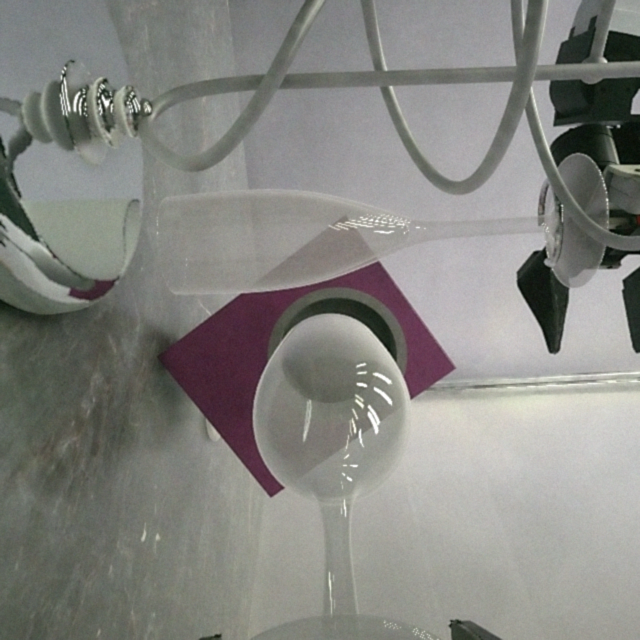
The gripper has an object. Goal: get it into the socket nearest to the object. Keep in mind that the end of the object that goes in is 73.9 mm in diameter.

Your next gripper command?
Swing the object's tail end 14 degrees toward the top of the picture, pivoting on its leading end. Shift the object 5.0 mm right and 3.4 mm toward the bottom of the picture. Then guide it straight in.
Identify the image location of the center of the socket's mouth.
[337, 356]
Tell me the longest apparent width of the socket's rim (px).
119 px
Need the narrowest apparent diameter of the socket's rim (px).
116 px
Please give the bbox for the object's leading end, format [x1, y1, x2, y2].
[278, 313, 381, 405]
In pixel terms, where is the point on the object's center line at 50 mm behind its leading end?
[332, 406]
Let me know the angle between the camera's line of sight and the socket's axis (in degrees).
13 degrees
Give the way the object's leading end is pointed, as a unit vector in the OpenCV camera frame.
[-0.01, -0.39, 0.92]
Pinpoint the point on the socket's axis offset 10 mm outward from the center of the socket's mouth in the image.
[337, 360]
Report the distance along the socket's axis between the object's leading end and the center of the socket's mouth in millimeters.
Unclear from nearly end-on: about 19 to 54 mm. A side view would settle it.
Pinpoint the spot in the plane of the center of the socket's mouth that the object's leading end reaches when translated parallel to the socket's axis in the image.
[329, 351]
